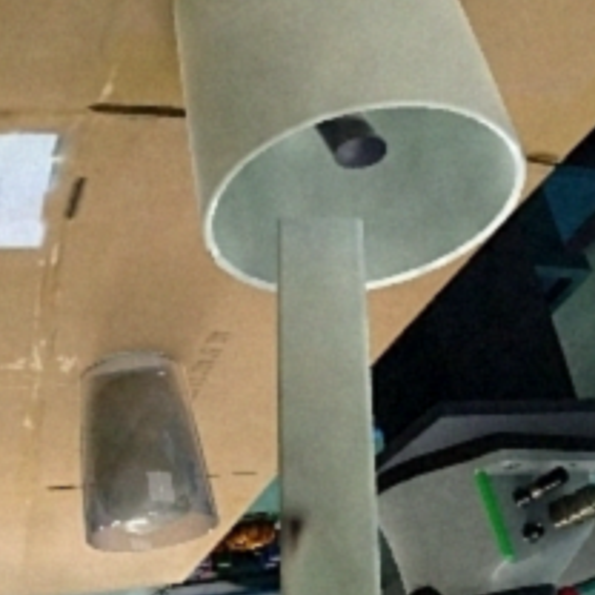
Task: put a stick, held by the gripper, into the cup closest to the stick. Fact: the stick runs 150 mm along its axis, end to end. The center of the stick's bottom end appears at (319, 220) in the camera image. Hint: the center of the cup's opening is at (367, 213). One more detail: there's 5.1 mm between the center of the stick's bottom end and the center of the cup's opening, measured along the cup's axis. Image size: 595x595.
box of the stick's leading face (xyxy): [276, 214, 361, 227]
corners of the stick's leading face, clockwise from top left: (276, 218), (361, 214), (361, 223), (278, 227)
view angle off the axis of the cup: 57 degrees
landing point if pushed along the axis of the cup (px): (315, 203)
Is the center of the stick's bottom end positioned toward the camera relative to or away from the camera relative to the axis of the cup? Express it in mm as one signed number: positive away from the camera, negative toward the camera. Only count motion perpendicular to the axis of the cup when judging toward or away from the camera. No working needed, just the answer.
-10
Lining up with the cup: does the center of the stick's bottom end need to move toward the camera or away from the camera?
away
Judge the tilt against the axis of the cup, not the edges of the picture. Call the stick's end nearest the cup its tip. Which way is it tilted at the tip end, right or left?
right
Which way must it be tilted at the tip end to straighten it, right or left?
left
